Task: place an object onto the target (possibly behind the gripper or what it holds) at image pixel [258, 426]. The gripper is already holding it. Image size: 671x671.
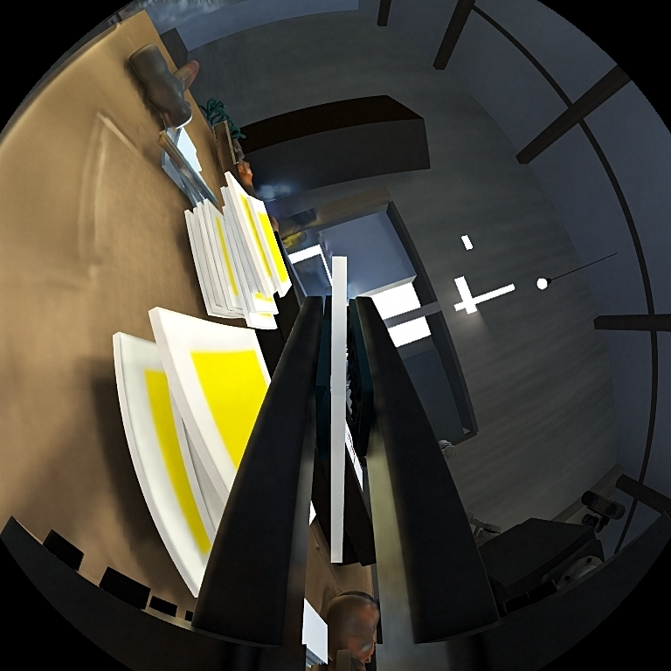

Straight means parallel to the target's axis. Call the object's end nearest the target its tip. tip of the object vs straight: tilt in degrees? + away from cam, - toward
-5°
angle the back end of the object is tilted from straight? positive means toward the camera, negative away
-5°
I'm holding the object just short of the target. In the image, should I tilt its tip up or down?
Down
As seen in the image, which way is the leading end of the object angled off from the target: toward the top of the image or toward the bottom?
top
